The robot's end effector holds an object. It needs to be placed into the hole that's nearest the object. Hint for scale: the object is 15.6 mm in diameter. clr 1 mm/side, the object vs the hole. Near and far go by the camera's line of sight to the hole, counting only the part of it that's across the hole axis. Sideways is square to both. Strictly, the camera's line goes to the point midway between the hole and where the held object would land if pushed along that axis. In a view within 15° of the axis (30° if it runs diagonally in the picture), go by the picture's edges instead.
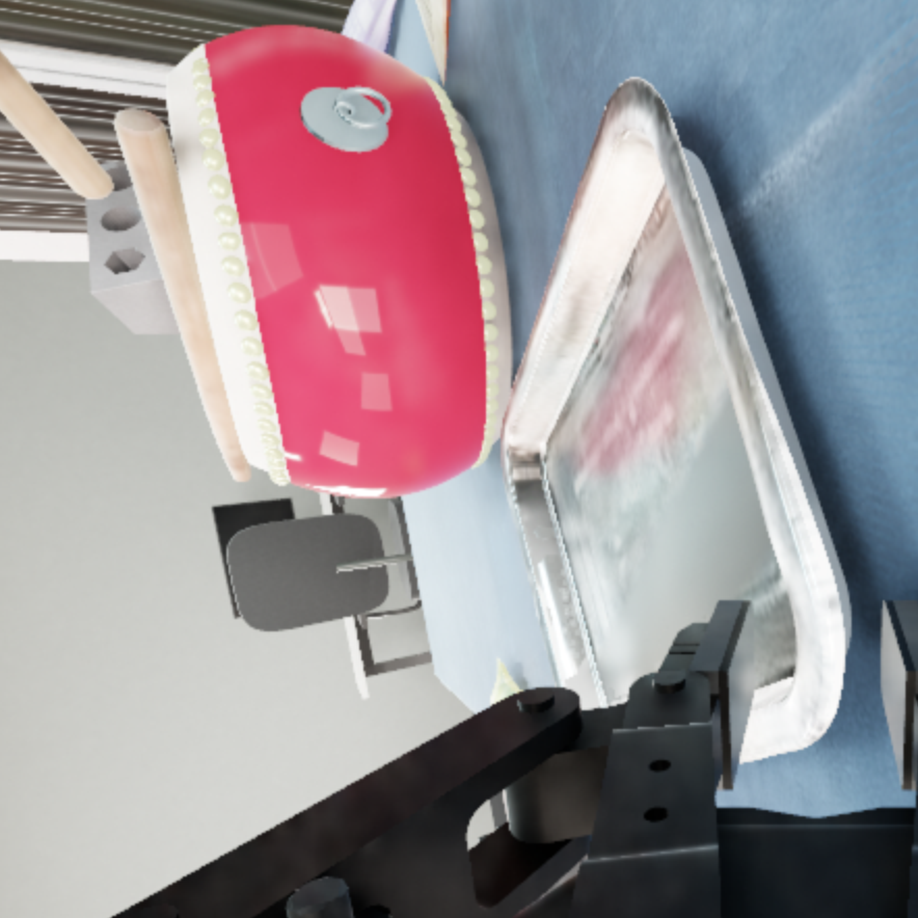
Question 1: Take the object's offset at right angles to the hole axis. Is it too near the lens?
No
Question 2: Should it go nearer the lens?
Yes
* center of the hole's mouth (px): (121, 218)
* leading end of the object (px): (100, 193)
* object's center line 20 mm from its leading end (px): (67, 155)
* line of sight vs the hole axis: 56°
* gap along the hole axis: 13 mm
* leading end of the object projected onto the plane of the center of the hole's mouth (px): (120, 214)
